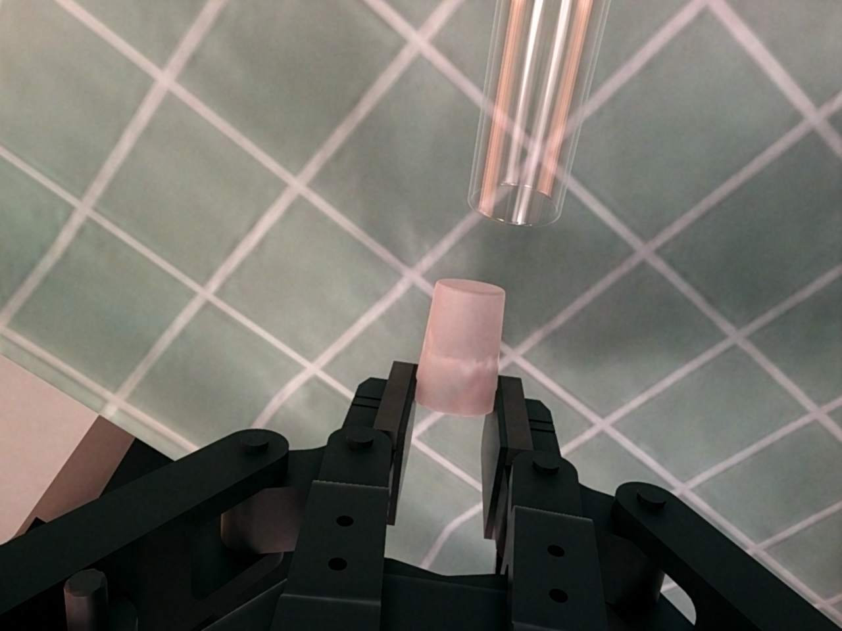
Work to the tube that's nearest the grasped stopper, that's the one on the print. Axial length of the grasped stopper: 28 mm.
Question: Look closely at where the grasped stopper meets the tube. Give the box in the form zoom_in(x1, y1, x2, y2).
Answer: zoom_in(340, 120, 640, 420)
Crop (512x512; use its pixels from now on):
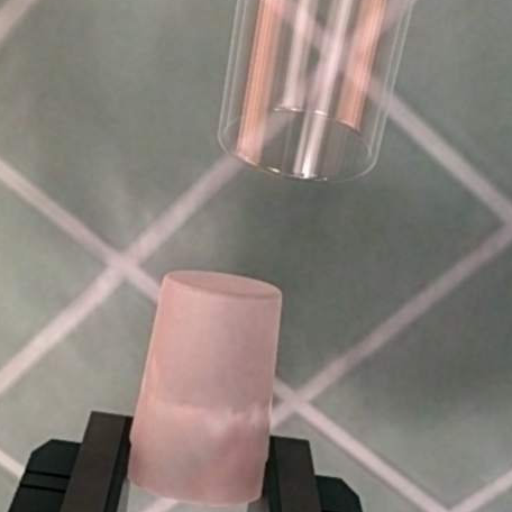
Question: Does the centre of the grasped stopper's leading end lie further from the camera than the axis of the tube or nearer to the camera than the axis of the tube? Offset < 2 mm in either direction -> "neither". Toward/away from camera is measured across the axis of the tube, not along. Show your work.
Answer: Leading end at [223, 281], tube at [296, 145]
Gap along the axis ≈ 19.9 mm
Pushed straight in, it lands at [245, 146]
Its miss has a component of 9.0 px nearer to the camera
Scale that way ≈ 3.55 px/mm
Offset = 9.0 / 3.55 = 2.5 mm
Final answer: nearer
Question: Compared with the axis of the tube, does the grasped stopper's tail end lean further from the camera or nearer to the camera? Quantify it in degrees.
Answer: 23° nearer
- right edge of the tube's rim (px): [369, 157]
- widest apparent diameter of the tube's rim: 147 px
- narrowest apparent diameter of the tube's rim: 64 px
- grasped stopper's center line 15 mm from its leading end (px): [207, 390]
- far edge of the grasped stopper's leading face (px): [226, 272]
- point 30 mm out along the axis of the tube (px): [259, 340]
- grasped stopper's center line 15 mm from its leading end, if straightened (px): [209, 371]
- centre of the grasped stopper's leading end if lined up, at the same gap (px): [271, 279]
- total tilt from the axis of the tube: 23°
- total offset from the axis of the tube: 6.7 mm
